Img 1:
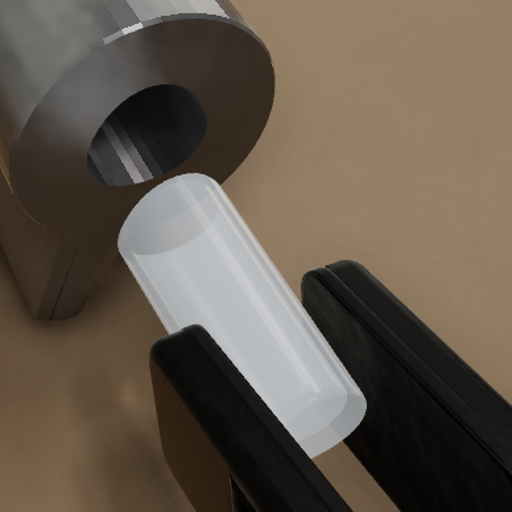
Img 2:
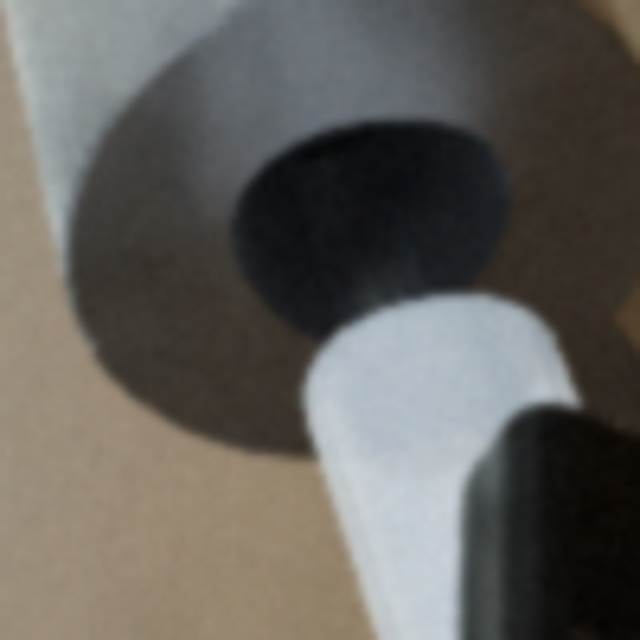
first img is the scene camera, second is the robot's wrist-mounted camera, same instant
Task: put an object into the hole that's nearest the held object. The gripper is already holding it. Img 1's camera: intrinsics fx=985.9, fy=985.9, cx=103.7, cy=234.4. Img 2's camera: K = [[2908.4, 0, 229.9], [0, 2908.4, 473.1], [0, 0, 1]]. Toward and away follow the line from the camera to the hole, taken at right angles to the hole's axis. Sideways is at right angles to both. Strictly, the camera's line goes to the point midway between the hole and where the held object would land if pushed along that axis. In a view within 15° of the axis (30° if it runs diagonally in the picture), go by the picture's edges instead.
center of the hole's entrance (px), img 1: (148, 138)
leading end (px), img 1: (172, 218)
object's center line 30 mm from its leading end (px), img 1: (292, 404)
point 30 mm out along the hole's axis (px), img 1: (253, 305)
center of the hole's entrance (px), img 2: (372, 231)
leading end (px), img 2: (430, 392)
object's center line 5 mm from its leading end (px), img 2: (449, 445)
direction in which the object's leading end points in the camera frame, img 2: [-0.17, -0.65, 0.74]
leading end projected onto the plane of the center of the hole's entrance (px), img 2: (386, 265)
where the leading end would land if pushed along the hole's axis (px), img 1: (133, 154)
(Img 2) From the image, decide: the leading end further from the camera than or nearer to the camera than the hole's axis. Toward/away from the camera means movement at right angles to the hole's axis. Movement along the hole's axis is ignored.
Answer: further
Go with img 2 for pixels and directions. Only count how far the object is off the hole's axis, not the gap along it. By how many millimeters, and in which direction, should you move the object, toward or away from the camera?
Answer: 3 mm toward the camera
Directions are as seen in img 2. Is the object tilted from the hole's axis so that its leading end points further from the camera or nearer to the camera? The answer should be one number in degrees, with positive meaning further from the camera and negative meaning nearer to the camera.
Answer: +1
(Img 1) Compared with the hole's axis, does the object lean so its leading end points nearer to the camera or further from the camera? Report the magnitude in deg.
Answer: 0°
